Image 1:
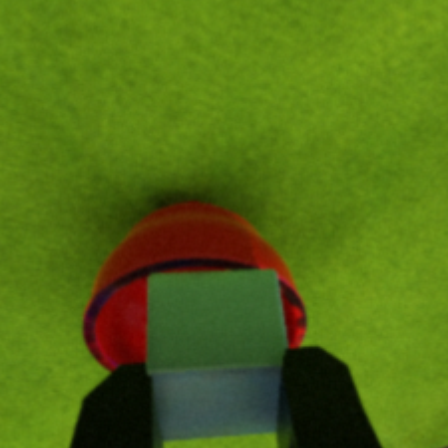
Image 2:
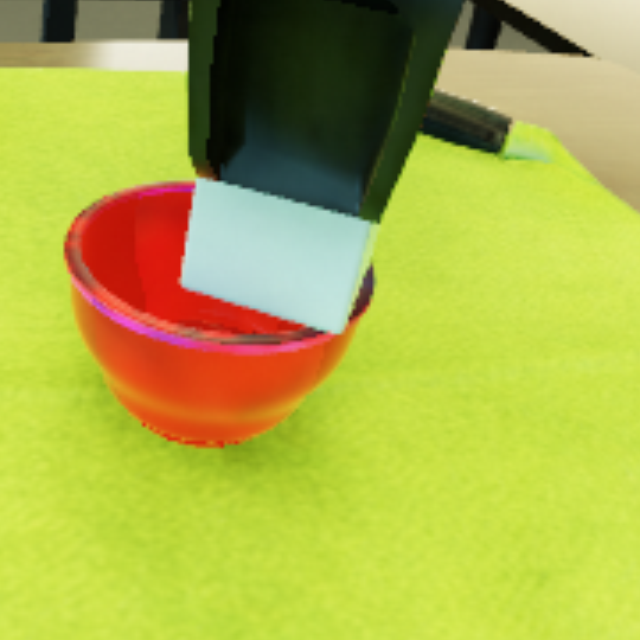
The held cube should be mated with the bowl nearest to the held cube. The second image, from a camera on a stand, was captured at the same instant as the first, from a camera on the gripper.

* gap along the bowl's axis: 1.0 mm
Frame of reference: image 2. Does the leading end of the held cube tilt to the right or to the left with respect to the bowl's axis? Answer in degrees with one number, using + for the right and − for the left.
-1.5
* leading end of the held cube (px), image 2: [280, 272]
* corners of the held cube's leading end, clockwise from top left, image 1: [147, 271], [277, 266], [271, 340], [158, 347]
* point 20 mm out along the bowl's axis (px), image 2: [240, 128]
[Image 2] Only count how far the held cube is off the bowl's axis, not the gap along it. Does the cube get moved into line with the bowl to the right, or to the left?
left
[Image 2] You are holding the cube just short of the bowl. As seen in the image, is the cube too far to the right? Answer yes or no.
Yes
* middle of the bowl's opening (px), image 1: [198, 335]
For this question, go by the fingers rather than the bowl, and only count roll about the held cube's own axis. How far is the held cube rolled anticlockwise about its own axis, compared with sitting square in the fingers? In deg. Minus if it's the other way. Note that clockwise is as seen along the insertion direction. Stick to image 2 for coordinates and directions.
-0.9
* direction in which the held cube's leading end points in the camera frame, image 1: [-0.15, -0.78, 0.60]
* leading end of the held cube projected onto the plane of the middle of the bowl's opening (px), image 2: [279, 278]
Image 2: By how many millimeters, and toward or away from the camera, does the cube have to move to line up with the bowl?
5.4 mm away from the camera.
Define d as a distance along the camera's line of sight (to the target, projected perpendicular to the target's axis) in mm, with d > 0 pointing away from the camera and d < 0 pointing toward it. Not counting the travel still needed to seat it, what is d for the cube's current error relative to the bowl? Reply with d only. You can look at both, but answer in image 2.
-5.4
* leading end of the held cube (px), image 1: [214, 308]
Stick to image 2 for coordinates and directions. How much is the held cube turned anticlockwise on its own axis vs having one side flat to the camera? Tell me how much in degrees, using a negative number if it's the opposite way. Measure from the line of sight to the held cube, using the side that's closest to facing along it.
-8.2
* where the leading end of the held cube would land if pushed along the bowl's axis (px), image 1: [214, 304]
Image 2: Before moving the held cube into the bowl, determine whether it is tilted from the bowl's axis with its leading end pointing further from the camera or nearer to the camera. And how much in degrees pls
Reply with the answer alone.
further, 0.2°
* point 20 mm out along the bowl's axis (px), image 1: [202, 415]
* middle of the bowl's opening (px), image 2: [221, 250]
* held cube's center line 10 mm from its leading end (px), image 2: [293, 212]
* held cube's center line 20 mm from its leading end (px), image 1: [220, 390]
